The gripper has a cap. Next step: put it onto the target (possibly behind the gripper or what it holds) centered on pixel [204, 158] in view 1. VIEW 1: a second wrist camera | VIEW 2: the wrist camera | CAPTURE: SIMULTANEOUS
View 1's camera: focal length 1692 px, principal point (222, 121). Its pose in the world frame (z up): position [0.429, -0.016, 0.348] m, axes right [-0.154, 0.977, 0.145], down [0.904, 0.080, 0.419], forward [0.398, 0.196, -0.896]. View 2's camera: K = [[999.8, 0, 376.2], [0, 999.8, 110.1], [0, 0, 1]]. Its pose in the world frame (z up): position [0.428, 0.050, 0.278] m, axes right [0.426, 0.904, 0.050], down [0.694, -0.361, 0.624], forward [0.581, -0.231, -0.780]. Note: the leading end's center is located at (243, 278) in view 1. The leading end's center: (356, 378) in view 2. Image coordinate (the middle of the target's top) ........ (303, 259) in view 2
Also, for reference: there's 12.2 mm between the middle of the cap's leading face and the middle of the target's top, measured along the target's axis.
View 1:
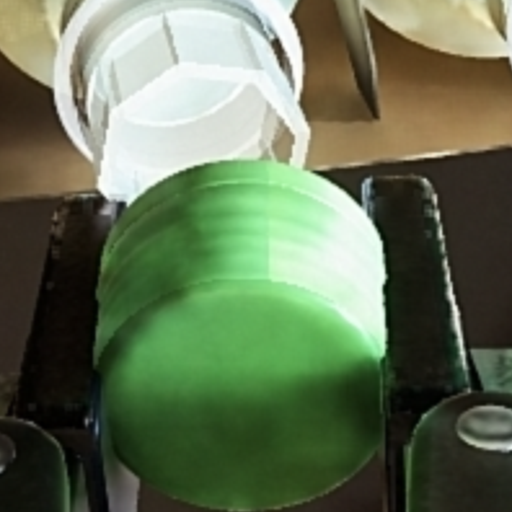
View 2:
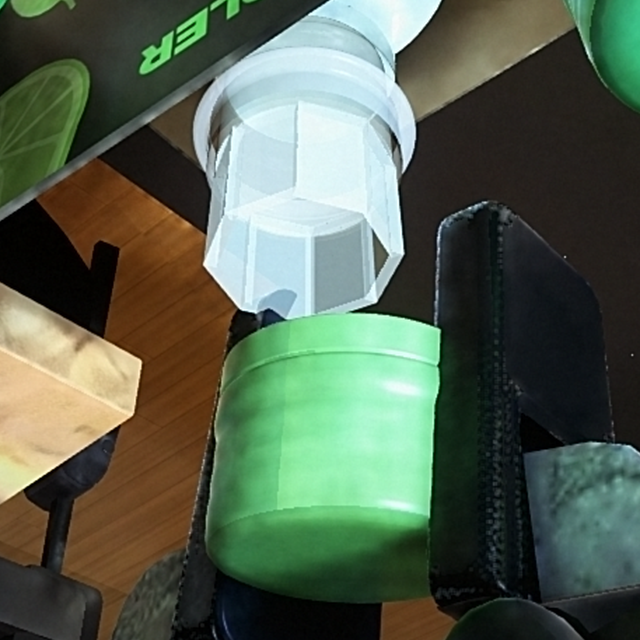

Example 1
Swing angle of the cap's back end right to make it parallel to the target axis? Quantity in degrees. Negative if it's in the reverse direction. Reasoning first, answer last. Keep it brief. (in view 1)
Leading end at (243, 278)
10 mm back along its center line: (243, 348)
If it were straight, that would be at (262, 337)
The difference has a component of 21.4 px left
At about 11.76 px/mm, that's 21.4 / 11.76 = 1.8 mm
Its back end leans asin(1.8 / 10) = 10° that way, so its leading end points right
Final answer: 10

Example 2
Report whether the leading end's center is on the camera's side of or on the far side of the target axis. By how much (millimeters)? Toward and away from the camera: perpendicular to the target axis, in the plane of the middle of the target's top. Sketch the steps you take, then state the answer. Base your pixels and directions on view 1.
View 1: leading end at (243, 278), target at (204, 158)
View 2: leading end at (356, 378), target at (303, 259)
Let g be the gap along the axis, d the offset away from view 1's camera, and s the offset to the right in view 1
s ≈ 0.2 mm
In view 1 it looks 11.4 mm out along the axis: 0.46 g + 0.89 d = 11.4
In view 2 it looks 11.5 mm out along the axis: 0.73 g + 0.42 d - 0.54 s = 11.5
Solving: g = 12.1 mm, d = 6.5 mm
Final answer: 6.5 mm to the far side

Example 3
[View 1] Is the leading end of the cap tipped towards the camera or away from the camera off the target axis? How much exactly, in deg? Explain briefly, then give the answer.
Leading end at (243, 278)
10 mm back along its center line: (243, 348)
If it were straight, that would be at (262, 337)
The difference has a component of 6.0 px away from the camera
At about 9.86 px/mm, that's 6.0 / 9.86 = 0.6 mm
Its back end leans asin(0.6 / 10) = 3° that way, so its leading end points towards the camera
Final answer: 3° towards
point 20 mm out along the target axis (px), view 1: (236, 262)
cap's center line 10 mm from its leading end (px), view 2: (352, 480)
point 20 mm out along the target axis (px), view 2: (301, 425)
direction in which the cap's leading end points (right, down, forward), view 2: [0.02, -0.75, 0.66]
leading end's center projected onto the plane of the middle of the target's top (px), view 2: (352, 283)
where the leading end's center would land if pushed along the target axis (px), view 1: (224, 215)
